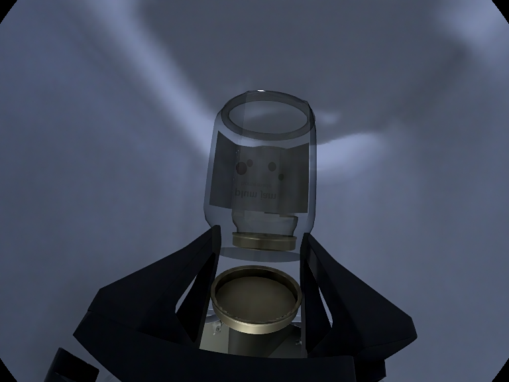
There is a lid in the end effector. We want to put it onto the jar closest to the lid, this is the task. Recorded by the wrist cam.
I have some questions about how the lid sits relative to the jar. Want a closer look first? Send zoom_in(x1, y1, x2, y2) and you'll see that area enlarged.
zoom_in(190, 200, 360, 370)
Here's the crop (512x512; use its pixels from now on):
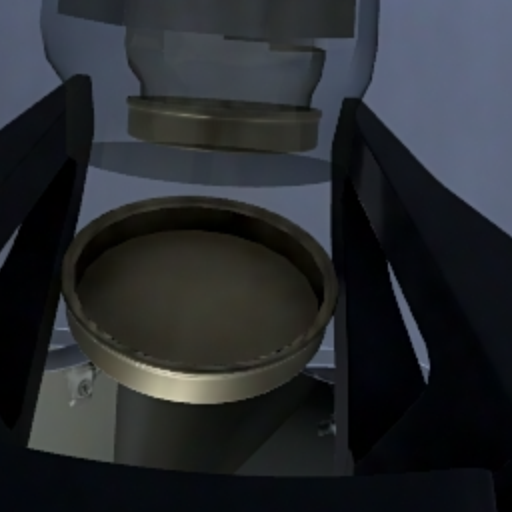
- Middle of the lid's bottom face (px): [200, 268]
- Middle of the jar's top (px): [207, 160]
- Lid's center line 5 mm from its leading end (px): [198, 289]
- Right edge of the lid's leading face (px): [338, 274]
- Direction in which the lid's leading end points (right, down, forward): [0.06, -0.97, -0.22]
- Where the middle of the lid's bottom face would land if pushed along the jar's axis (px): [210, 149]
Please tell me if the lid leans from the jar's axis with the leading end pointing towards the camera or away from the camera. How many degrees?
Towards, 22°
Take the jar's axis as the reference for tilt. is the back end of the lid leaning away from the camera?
yes
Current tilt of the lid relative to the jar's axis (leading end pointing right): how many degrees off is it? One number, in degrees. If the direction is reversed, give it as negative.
0
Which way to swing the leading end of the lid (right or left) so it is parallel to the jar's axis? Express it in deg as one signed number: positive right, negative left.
0
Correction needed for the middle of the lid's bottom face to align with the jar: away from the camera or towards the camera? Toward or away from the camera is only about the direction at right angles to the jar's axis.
Towards
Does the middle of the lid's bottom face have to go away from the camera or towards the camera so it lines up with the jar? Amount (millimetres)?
Towards, 14 mm
